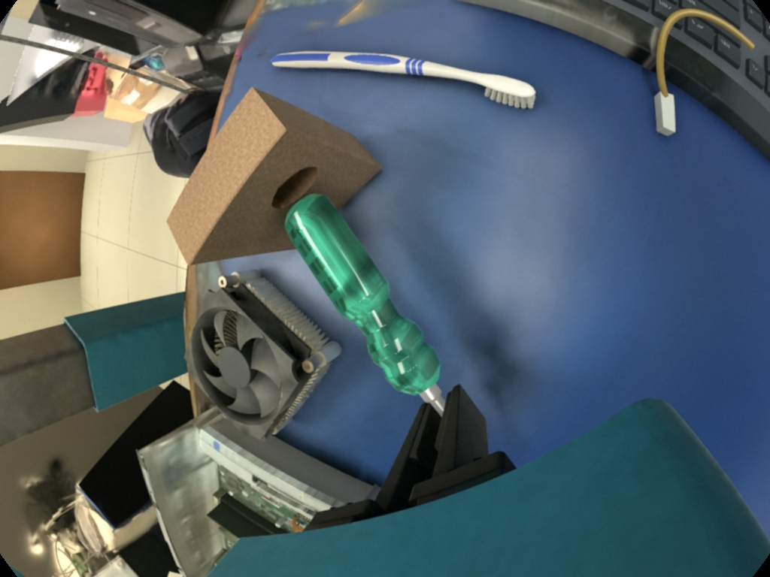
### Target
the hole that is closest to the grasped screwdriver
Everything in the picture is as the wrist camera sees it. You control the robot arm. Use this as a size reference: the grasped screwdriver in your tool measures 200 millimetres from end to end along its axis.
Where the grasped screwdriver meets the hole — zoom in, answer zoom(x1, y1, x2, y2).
zoom(230, 140, 460, 370)
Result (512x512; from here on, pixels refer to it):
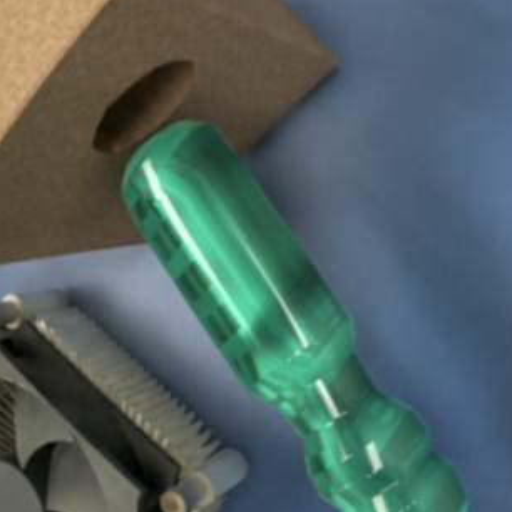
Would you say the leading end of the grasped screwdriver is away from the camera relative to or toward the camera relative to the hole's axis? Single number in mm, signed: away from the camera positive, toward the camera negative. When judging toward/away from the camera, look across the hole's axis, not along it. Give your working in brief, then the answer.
Leading end at (157, 148), hole at (144, 107)
Gap along the axis ≈ 4.7 mm
Pushed straight in, it lands at (145, 131)
Its miss has a component of 20.6 px away from the camera
Scale that way ≈ 2.26 px/mm
Offset = 20.6 / 2.26 = 9.1 mm
=> +9.1
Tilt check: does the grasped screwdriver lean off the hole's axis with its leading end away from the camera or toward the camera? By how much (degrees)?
4° toward
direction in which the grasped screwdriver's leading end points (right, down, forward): [-0.58, -0.81, 0.01]
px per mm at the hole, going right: 5.2
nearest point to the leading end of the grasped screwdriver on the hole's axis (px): (156, 124)
